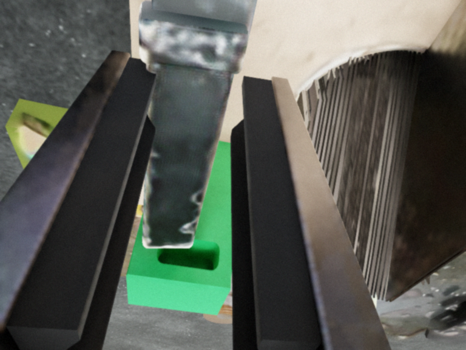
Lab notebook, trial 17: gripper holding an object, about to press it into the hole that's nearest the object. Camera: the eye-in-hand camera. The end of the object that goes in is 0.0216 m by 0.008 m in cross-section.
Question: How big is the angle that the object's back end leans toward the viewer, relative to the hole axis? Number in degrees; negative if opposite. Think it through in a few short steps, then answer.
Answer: Leading end at (168, 242)
50 mm back along its center line: (177, 168)
If it were straight, that would be at (177, 170)
The difference has a component of 2.4 px away from the viewer
At about 2.33 px/mm, that's 2.4 / 2.33 = 1.0 mm
Its back end leans asin(1.0 / 50) = 1° that way, so its leading end points toward the viewer
Final answer: -1
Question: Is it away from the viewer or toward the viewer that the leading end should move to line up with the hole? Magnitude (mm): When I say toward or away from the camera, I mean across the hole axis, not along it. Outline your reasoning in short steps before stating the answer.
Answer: Leading end at (168, 242), hole at (188, 252)
Gap along the axis ≈ 2.4 mm
Pushed straight in, it lands at (167, 245)
Its miss has a component of 3.9 px away from the viewer
Scale that way ≈ 2.06 px/mm
Offset = 3.9 / 2.06 = 1.9 mm
Final answer: Toward, 1.9 mm
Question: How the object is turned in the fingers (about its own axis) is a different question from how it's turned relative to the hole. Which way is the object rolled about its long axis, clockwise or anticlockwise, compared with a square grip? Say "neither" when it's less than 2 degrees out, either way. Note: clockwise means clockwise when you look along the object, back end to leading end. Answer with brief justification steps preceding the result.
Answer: Across its leading end, its midline runs from (143, 242) to (191, 242)
Square in the fingers, that would run from (143, 239) to (191, 245)
So it's rolled about 7° anticlockwise
Final answer: Anticlockwise
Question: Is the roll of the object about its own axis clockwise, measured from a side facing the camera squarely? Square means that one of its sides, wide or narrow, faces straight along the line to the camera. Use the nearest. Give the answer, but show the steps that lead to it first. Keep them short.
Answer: Across its leading end, its midline runs from (143, 242) to (191, 242)
Square to the camera, that would run from (143, 240) to (191, 244)
So it's rolled about 6° anticlockwise
Final answer: No
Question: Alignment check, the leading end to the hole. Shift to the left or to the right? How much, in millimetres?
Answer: Right, 9.8 mm
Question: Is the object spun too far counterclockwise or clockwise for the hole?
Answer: Counterclockwise
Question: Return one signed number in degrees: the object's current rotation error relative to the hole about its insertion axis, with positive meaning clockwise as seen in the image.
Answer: -10
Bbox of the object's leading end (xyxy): [143, 235, 192, 250]
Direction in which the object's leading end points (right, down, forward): [-0.20, 0.64, 0.75]
